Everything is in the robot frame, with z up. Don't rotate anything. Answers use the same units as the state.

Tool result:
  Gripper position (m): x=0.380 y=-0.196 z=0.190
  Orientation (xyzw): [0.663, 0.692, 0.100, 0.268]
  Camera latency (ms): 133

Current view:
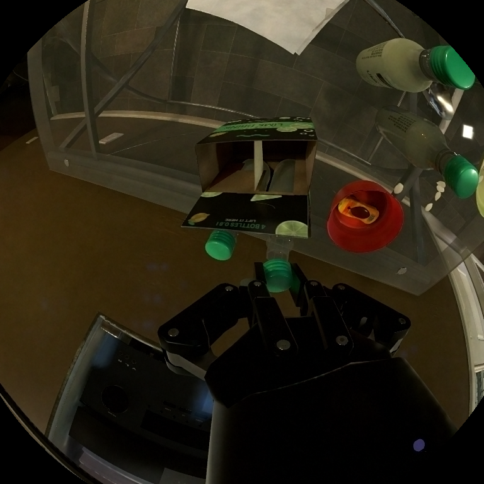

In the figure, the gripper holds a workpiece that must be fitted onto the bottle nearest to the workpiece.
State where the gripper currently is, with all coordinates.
x=0.380 y=-0.196 z=0.190
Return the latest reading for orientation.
[0.663, 0.692, 0.100, 0.268]
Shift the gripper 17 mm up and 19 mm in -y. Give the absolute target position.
x=0.380 y=-0.215 z=0.207
